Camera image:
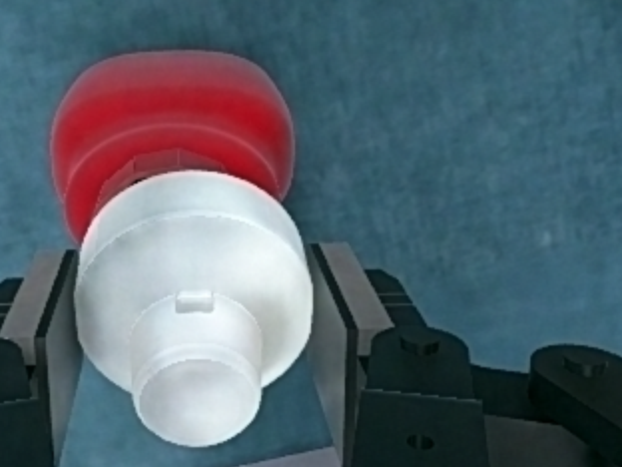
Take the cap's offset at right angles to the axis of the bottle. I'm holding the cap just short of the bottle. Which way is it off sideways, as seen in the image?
Right.
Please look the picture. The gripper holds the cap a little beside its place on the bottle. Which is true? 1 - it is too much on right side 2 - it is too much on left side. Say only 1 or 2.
1
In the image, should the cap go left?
Yes
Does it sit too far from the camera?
No.
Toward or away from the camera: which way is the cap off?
Toward the camera
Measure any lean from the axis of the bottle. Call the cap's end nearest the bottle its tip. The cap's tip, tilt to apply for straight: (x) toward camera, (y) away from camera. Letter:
y
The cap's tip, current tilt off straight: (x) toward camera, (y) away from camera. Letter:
x
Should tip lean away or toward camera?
away
